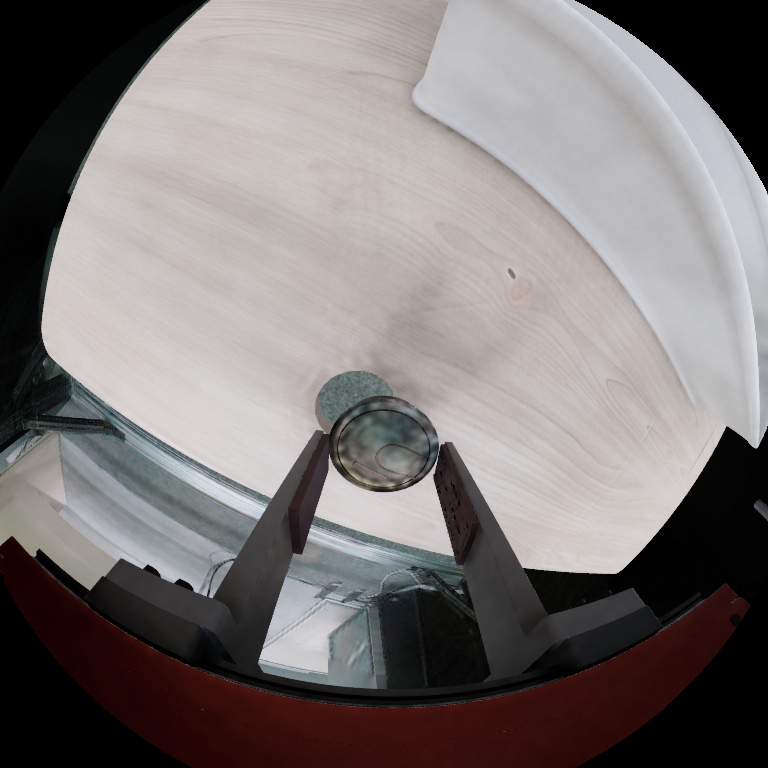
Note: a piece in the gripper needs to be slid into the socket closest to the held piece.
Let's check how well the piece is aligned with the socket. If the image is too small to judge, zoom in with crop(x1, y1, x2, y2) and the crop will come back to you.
crop(250, 270, 480, 500)
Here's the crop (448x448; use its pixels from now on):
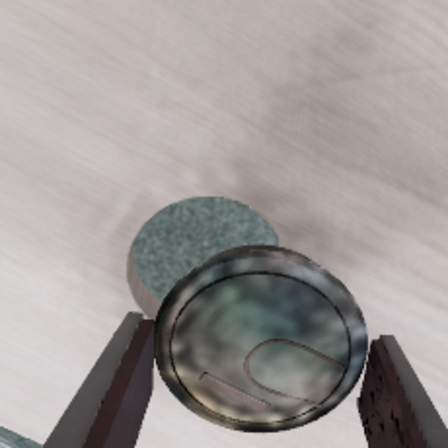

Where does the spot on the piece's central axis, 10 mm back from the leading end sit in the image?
(258,344)

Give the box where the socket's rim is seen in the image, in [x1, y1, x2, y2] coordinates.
[127, 196, 287, 341]

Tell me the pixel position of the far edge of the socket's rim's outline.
(217,341)

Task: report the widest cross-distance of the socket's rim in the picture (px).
160

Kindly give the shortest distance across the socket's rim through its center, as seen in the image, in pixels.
143

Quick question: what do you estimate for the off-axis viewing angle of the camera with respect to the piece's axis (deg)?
30

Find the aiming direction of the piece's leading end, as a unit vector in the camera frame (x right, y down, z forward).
[0.01, -0.34, 0.94]

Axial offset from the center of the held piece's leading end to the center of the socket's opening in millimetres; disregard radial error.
22.5 mm

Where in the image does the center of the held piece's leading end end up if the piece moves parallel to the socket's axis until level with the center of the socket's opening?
(251,283)

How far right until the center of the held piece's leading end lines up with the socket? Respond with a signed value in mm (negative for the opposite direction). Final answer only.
-11.9

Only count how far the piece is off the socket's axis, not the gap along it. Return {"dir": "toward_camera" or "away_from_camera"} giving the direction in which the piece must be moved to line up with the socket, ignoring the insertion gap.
{"dir": "toward_camera"}

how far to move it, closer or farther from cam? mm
closer, 4.7 mm

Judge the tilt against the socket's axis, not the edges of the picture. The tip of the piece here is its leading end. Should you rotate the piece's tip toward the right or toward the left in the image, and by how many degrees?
Toward the left, 7°

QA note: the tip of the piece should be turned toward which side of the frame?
Left
